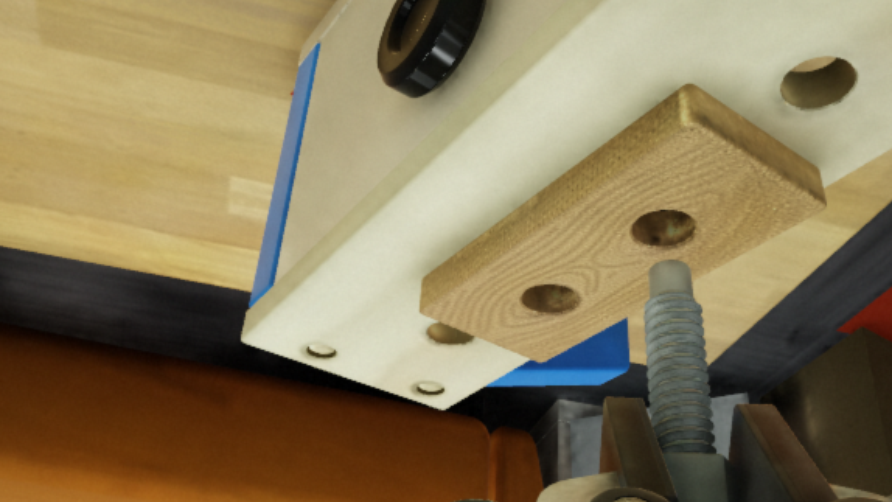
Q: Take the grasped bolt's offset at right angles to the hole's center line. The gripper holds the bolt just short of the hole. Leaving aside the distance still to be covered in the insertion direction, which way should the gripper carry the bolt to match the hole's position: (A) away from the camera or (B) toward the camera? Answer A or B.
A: A
